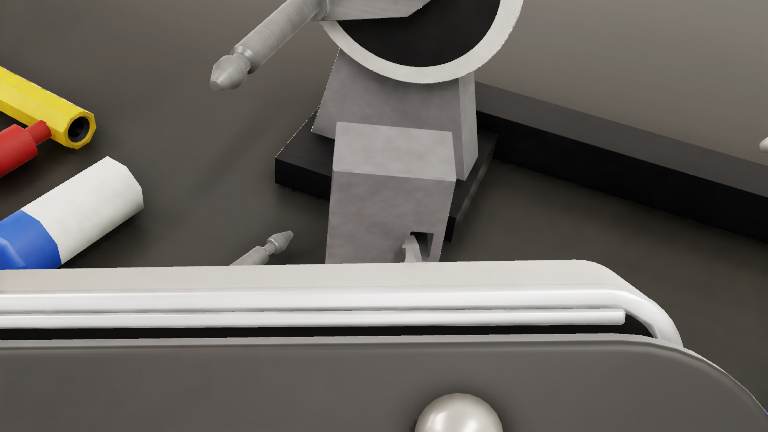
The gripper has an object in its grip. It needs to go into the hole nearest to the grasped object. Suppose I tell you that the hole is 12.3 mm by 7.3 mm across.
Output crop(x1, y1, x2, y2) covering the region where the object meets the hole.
crop(370, 190, 470, 290)
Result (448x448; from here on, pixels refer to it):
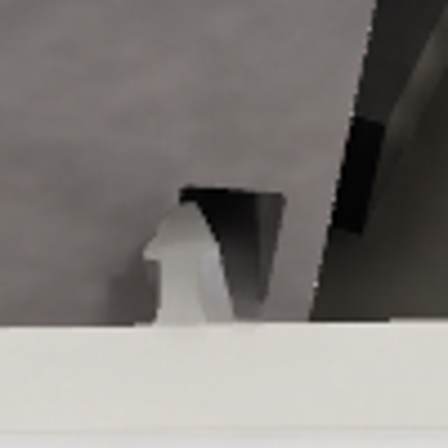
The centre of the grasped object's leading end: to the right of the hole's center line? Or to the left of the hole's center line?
Left
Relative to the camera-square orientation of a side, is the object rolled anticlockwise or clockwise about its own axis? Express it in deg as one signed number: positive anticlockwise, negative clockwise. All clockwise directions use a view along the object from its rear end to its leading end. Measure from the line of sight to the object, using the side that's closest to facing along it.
10
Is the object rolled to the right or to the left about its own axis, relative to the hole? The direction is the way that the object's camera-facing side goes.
Left
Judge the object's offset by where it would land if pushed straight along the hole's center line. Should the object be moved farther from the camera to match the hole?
Yes
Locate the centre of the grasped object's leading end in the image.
(191, 237)
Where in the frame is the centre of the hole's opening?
(222, 253)
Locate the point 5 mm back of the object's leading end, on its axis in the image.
(192, 286)
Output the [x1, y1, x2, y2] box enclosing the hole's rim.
[160, 184, 287, 319]
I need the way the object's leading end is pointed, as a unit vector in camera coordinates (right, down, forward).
[0.02, -0.65, 0.76]
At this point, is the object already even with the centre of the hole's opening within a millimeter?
Yes
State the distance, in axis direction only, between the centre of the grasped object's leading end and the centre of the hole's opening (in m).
0.0006
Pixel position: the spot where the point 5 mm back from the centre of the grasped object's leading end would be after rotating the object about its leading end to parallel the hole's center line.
(193, 287)
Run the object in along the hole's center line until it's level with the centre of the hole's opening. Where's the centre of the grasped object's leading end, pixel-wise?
(191, 231)
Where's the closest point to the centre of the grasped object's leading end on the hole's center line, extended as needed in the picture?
(222, 259)
